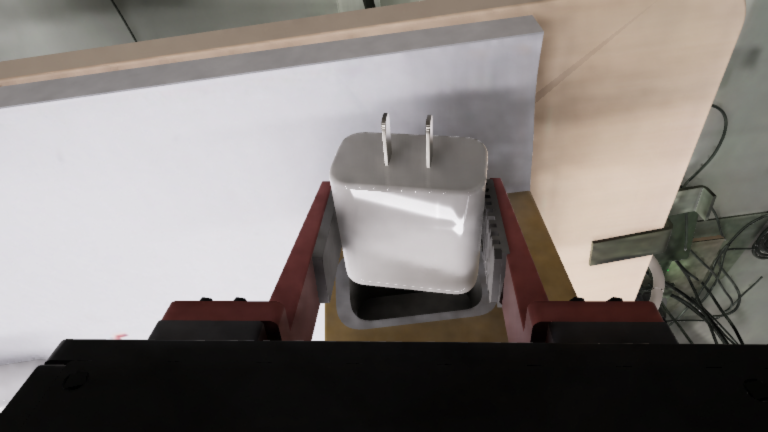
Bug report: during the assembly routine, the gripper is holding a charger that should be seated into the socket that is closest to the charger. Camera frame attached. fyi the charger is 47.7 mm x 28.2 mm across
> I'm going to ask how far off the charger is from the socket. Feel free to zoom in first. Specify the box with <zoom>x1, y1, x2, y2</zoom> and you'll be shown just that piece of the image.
<zoom>160, 0, 560, 400</zoom>
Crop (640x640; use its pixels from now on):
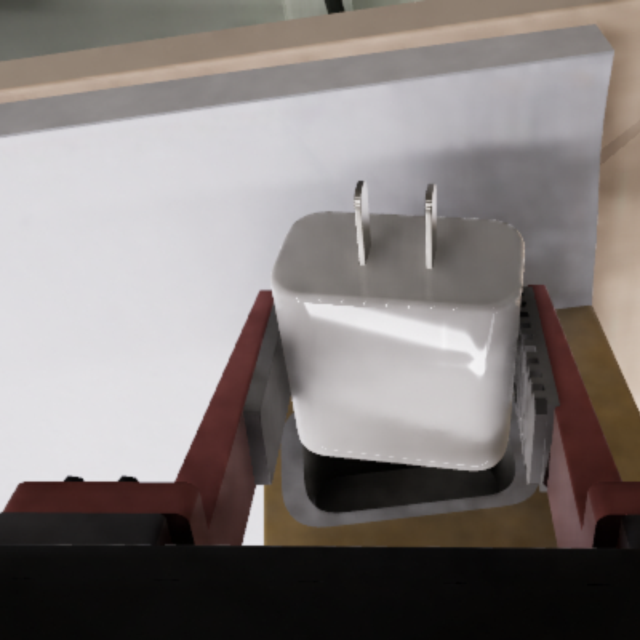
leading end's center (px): [405, 421]
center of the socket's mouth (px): [406, 450]
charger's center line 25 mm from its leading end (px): [401, 343]
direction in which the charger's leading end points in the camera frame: [0.07, 0.72, 0.69]
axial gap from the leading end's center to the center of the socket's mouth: 15.5 mm
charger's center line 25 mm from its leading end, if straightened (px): [400, 344]
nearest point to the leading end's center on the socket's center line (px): [403, 409]
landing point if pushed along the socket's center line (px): [407, 462]

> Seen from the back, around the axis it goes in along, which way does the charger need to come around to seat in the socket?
Counterclockwise

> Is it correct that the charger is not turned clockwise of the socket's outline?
No

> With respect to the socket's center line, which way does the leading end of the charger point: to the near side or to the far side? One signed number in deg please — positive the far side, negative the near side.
0

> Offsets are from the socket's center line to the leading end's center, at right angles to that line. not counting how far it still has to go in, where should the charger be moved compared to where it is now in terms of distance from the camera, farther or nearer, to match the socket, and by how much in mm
farther, 3.5 mm

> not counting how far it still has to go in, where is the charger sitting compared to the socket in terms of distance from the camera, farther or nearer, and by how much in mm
nearer, 3.5 mm

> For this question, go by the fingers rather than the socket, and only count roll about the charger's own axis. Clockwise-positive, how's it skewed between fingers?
+8°

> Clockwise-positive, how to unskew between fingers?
-8°

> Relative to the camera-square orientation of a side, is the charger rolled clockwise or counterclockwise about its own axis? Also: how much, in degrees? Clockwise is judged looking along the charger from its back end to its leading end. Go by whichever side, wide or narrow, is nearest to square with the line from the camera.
clockwise, 10°
